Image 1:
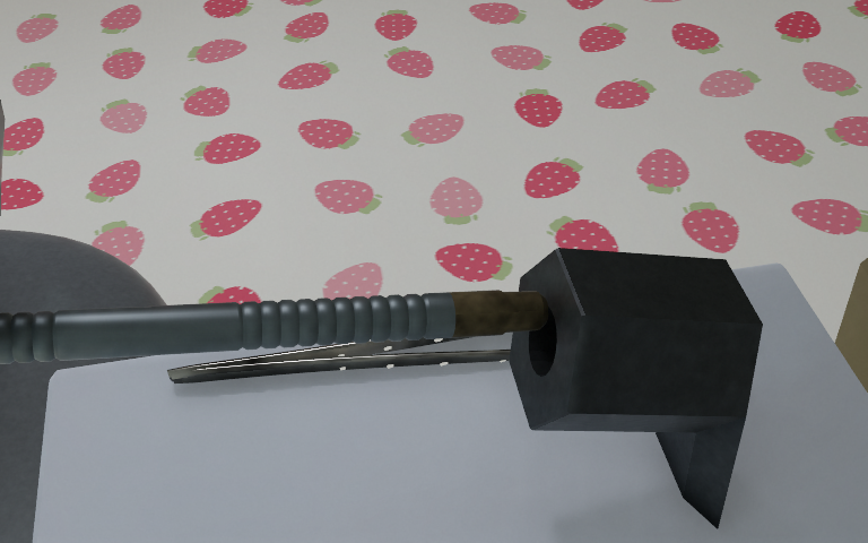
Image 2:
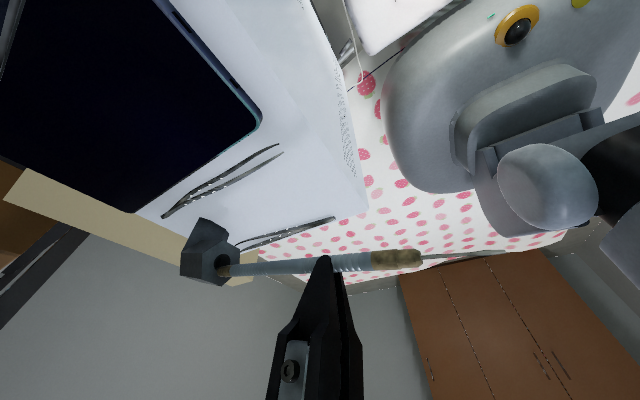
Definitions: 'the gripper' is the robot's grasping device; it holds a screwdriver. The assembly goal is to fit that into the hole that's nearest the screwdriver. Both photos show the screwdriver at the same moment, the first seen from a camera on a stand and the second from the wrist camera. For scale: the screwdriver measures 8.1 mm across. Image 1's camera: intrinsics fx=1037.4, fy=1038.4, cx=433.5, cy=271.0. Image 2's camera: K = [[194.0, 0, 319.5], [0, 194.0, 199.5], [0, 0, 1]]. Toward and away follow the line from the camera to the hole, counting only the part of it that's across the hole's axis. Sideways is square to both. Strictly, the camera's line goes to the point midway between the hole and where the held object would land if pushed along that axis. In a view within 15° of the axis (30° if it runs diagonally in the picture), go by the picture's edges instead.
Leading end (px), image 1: [543, 310]
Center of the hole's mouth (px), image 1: [542, 340]
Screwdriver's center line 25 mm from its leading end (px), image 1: [411, 317]
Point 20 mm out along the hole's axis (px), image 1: [439, 336]
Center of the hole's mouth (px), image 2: [222, 262]
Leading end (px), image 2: [220, 271]
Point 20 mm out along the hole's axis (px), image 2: [237, 263]
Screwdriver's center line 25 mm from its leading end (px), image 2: [240, 270]
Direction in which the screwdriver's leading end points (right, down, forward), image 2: [-0.82, 0.23, 0.53]
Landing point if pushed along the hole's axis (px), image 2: [219, 271]
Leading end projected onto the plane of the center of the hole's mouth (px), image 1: [550, 310]

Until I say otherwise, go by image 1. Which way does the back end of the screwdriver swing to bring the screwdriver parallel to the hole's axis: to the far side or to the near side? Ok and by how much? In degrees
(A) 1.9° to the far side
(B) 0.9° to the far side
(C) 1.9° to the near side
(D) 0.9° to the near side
C

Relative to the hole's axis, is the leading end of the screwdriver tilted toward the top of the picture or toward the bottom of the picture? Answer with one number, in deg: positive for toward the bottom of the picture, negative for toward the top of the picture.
-5.5

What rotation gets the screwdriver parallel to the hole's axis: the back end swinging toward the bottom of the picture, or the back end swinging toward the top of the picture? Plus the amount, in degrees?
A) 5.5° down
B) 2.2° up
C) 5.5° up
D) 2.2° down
C

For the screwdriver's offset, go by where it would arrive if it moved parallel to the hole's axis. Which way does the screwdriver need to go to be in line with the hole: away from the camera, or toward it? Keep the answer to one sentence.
It needs to go away from the camera.
